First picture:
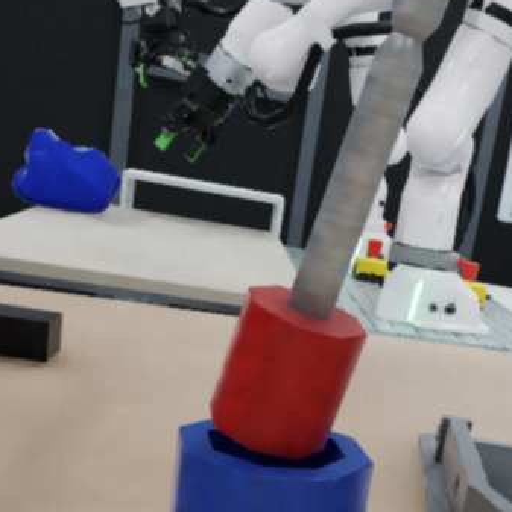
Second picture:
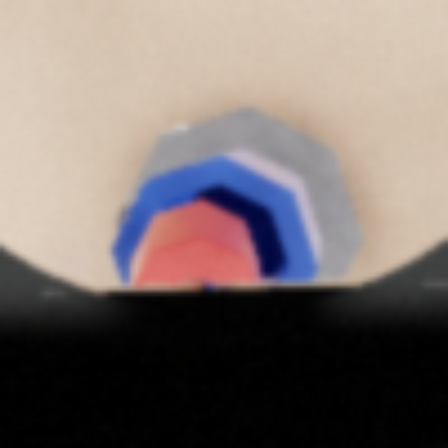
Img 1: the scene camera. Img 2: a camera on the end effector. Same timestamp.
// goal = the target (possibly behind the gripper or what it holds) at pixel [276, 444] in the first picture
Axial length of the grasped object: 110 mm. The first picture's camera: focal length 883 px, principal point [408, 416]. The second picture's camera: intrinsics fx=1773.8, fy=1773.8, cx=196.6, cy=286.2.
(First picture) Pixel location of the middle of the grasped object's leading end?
[265, 429]
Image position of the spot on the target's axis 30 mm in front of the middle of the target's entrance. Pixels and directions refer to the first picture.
[302, 261]
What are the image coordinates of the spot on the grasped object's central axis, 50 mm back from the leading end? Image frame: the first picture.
[376, 123]
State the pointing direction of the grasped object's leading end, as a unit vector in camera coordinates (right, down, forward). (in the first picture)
[-0.37, 0.87, 0.34]
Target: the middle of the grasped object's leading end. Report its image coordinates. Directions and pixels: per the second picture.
[196, 260]
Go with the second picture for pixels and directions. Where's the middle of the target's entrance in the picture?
[214, 259]
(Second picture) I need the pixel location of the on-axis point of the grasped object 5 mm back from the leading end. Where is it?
[196, 269]
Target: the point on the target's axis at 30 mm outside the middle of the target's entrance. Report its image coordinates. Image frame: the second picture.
[200, 274]
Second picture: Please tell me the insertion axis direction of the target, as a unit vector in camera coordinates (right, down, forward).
[0.07, -0.09, 0.99]
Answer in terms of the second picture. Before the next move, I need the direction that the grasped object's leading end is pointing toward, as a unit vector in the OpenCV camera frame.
[0.00, -0.30, 0.95]
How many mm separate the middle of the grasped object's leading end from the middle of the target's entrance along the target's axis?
2.8 mm
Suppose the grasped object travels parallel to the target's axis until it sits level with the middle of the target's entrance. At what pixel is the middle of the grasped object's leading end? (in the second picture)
[197, 258]
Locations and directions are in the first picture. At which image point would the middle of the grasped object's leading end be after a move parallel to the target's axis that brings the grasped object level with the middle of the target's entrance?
[263, 445]
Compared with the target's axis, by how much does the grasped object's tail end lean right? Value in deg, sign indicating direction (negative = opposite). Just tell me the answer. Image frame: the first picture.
10.9
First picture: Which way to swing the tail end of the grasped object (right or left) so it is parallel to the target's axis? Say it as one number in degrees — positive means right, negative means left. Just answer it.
-10.9
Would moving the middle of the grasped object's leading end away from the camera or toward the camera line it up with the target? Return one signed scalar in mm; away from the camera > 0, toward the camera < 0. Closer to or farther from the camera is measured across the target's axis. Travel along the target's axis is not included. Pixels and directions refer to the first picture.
1.6
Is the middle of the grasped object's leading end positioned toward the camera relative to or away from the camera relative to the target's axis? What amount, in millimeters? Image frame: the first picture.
Toward, 1.6 mm
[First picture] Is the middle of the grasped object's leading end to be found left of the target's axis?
Yes
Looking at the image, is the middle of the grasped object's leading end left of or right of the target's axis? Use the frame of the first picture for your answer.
Left
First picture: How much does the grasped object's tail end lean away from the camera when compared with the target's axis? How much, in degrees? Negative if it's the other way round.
-7.1
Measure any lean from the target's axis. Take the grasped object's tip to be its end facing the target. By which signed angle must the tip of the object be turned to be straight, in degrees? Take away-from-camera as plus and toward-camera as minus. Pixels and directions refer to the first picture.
-7.1°
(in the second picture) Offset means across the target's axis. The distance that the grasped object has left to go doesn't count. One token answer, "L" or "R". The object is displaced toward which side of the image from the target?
L
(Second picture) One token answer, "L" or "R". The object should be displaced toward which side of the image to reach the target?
R
